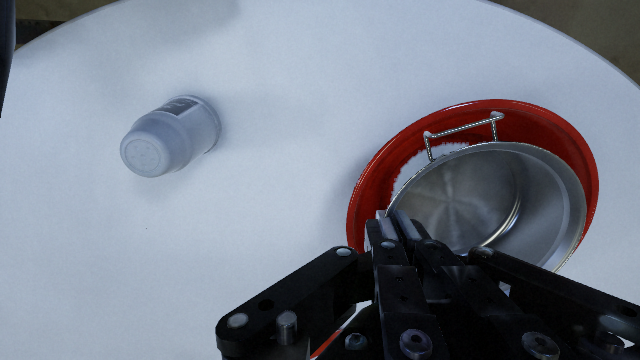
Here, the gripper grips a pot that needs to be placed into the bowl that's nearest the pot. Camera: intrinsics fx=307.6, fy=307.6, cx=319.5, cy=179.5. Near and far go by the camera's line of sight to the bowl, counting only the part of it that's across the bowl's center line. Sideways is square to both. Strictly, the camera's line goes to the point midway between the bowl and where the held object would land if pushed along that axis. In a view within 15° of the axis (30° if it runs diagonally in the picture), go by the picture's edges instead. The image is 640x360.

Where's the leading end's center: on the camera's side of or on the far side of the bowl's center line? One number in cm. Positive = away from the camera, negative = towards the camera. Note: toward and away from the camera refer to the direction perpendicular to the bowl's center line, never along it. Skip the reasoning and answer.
-2.79
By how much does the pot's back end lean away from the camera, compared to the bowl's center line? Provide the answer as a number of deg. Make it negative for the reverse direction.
0
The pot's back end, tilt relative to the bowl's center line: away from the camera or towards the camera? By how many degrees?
0°
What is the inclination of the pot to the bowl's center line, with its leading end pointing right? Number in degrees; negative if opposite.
0
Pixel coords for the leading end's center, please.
(450, 201)
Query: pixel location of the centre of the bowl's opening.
(468, 224)
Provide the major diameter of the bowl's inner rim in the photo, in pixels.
246 px
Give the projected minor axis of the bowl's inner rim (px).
191 px
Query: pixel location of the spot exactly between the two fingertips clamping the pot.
(387, 226)
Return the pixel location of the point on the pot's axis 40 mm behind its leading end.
(479, 238)
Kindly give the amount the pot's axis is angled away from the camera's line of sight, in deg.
35°
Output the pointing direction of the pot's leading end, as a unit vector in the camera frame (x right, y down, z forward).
[0.01, -0.41, 0.91]
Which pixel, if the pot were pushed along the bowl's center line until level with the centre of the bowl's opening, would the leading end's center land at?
(446, 196)
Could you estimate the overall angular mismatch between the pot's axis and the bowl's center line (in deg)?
0°
